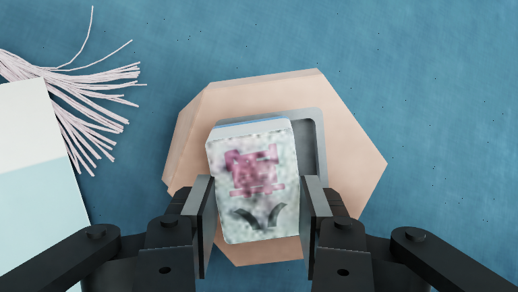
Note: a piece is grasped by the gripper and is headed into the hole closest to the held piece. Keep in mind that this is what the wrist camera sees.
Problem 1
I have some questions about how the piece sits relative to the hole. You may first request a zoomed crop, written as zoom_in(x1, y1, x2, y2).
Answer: zoom_in(120, 30, 370, 280)
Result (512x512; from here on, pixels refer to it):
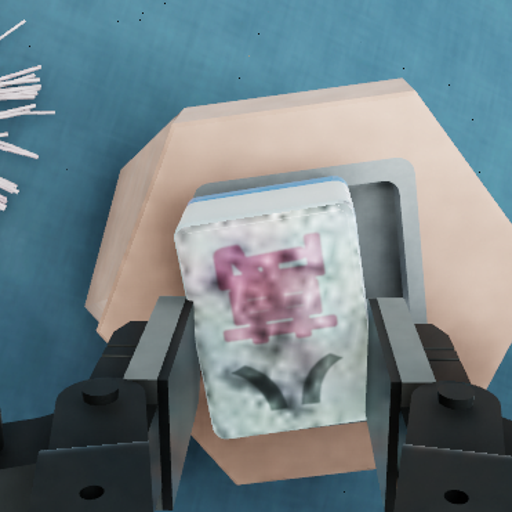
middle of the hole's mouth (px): x=319, y=304
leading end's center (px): x=281, y=286
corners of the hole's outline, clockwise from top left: x=210, y=203, x=398, y=179, x=419, y=397, x=246, y=417
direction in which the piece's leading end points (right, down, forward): [0.01, -0.29, 0.96]
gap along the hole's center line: 2 mm
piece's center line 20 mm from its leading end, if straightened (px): x=280, y=325
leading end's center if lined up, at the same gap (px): x=319, y=307
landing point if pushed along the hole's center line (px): x=281, y=283
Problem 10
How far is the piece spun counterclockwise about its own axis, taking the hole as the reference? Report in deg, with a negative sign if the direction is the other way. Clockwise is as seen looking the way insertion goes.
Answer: +1.1
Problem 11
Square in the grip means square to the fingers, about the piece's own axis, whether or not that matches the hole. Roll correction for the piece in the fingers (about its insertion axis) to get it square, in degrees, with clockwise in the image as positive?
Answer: 9.3°
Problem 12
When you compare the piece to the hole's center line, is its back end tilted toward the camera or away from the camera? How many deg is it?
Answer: toward, 0.6°
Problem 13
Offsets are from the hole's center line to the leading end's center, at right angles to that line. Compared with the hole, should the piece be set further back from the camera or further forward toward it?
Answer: Further back
